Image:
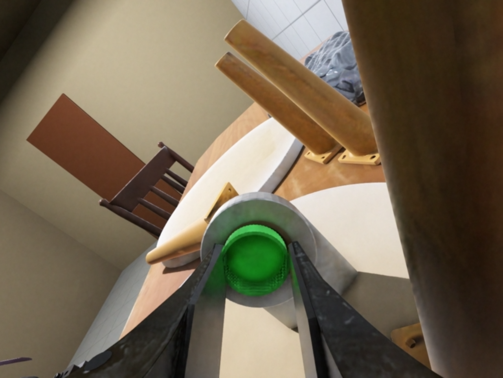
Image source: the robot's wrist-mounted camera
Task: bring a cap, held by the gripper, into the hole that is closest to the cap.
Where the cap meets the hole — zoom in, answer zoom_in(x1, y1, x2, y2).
zoom_in(180, 190, 320, 330)
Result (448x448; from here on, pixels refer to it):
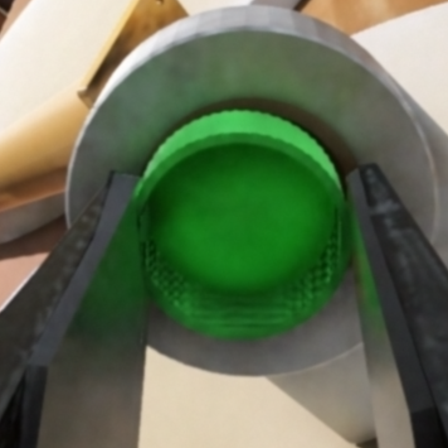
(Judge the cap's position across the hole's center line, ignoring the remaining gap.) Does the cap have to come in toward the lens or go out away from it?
out
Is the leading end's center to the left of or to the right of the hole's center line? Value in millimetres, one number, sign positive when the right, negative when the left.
-2
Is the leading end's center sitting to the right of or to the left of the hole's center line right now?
left
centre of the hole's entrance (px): (250, 209)
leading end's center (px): (240, 203)
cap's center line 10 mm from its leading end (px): (240, 233)
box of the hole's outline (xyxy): [149, 112, 352, 303]
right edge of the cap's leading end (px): (342, 205)
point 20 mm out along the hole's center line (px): (251, 269)
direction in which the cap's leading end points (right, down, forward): [0.02, -0.20, 0.98]
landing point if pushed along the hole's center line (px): (240, 195)
